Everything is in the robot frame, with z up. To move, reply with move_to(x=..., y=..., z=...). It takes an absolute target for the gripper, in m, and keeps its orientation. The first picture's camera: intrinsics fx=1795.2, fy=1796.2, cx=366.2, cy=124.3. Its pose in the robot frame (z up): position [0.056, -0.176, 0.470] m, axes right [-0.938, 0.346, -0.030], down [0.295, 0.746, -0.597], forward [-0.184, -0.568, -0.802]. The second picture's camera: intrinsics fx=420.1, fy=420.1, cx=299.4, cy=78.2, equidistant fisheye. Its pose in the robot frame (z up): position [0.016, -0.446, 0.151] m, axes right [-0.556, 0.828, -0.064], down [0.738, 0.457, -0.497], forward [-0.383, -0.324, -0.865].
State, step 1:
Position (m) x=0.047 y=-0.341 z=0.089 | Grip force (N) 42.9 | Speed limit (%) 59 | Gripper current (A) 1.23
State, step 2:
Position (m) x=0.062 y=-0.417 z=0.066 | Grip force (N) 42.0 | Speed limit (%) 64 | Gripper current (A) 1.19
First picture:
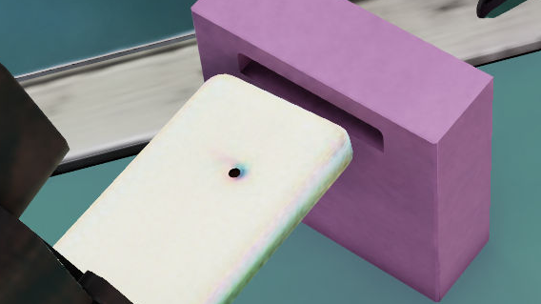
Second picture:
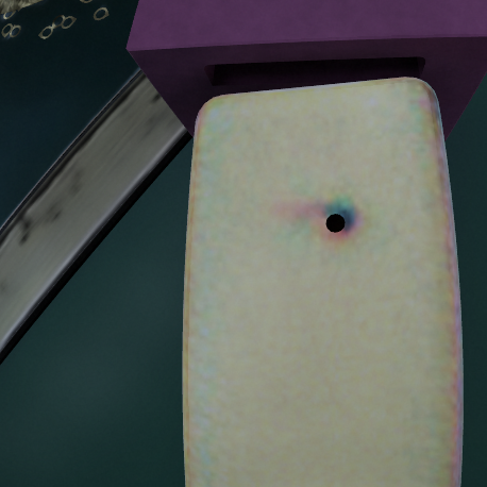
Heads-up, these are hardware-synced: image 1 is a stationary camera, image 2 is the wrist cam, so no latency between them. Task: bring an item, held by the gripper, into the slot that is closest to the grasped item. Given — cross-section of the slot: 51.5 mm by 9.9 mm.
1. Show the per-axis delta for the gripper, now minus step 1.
x=0.015 y=-0.076 z=-0.023
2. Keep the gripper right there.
move_to(x=0.062, y=-0.417, z=0.066)
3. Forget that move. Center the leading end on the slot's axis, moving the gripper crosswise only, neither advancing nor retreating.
move_to(x=0.062, y=-0.417, z=0.059)
